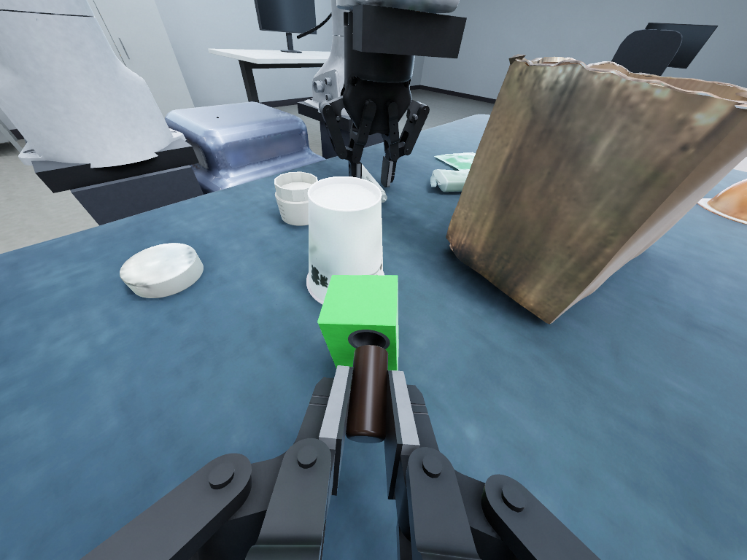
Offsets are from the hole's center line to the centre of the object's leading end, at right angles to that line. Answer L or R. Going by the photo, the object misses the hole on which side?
R

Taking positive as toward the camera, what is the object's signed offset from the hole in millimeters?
+1.9 mm

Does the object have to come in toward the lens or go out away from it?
out

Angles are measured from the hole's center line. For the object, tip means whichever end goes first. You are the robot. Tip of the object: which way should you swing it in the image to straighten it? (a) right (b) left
a

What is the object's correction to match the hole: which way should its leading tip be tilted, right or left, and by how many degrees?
Right, 2.2 degrees
